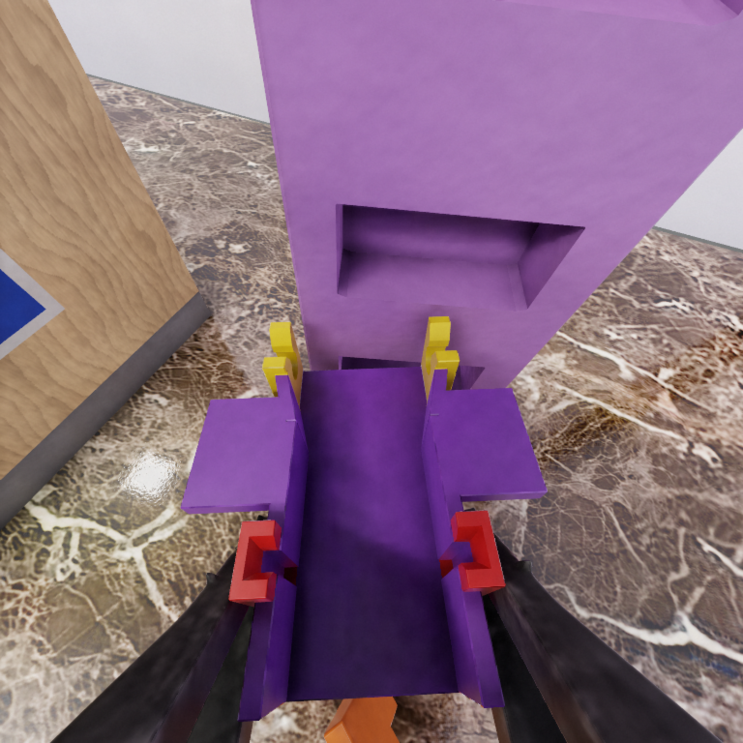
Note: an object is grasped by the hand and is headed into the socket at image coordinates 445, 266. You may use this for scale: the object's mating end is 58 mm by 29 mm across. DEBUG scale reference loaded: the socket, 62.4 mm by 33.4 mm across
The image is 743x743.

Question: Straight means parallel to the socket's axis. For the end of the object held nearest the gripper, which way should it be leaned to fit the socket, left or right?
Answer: left
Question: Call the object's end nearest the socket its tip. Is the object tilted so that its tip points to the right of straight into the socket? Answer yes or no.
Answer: no
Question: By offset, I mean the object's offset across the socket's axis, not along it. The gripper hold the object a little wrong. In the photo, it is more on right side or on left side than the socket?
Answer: Left side
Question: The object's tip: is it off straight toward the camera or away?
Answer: Away, by 7.7°.
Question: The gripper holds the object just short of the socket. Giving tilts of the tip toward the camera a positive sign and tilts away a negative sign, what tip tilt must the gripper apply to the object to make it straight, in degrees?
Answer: +7.7°
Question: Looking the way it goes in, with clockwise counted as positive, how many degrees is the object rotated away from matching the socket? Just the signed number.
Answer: -4.7
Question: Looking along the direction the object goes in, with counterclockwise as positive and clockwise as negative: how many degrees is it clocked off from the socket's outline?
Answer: 4.7°
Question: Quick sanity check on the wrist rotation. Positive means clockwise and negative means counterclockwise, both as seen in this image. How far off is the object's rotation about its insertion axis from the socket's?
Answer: -4.7°
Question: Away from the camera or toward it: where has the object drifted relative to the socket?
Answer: Away from it
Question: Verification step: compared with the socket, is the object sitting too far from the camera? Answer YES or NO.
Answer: YES
